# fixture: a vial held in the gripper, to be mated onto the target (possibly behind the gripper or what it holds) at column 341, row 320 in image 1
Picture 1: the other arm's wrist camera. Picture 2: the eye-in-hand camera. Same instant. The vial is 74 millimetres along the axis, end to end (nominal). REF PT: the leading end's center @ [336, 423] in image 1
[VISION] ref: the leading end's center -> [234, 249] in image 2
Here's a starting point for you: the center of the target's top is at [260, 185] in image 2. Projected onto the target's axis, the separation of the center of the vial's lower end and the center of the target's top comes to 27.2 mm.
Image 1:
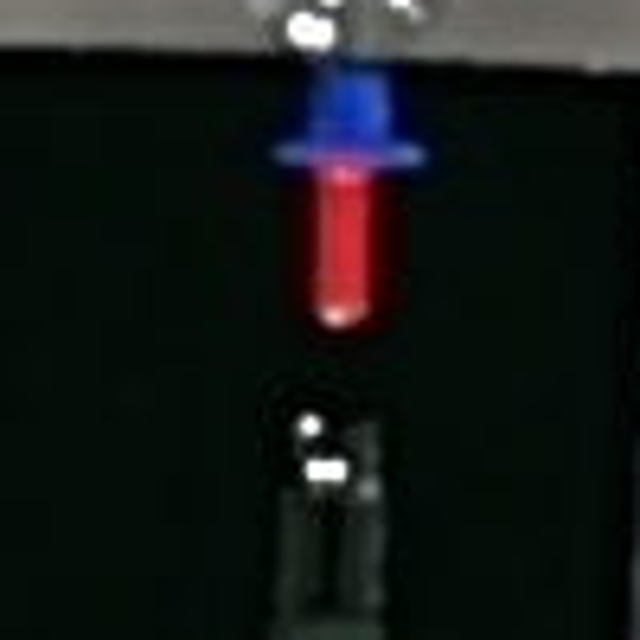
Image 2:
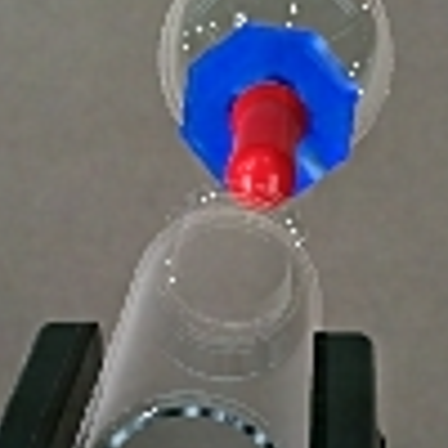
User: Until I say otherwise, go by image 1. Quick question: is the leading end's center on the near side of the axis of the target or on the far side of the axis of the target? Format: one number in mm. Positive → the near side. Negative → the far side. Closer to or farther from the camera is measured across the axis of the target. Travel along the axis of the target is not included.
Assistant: +3
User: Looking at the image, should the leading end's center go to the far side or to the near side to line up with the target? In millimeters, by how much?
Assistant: far side, 3 mm
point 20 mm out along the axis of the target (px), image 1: [339, 395]
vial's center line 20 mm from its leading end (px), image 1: [333, 497]
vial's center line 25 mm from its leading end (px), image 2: [223, 316]
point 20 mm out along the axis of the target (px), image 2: [255, 224]
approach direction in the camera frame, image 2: [0.02, -0.20, 0.98]
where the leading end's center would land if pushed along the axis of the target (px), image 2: [244, 192]
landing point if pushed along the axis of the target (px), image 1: [338, 320]
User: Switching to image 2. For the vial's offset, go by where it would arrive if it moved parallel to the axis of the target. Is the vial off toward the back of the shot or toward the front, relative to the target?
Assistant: Toward the back
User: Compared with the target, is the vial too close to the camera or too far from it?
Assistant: Too far
